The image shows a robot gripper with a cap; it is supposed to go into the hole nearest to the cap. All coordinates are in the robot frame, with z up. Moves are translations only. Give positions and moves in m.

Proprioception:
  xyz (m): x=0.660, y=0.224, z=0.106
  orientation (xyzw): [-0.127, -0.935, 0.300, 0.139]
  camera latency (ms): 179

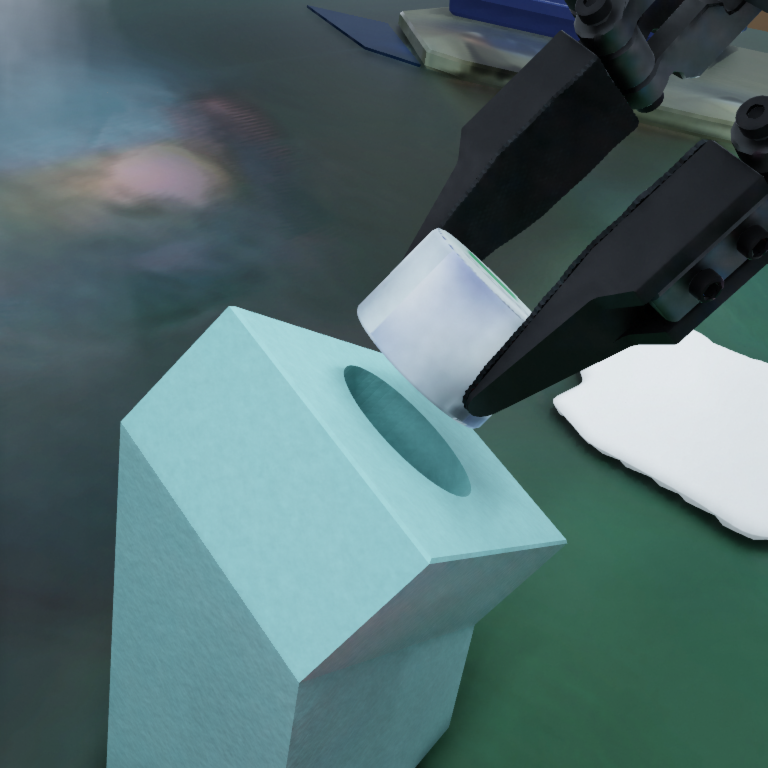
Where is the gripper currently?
x=0.660, y=0.224, z=0.106
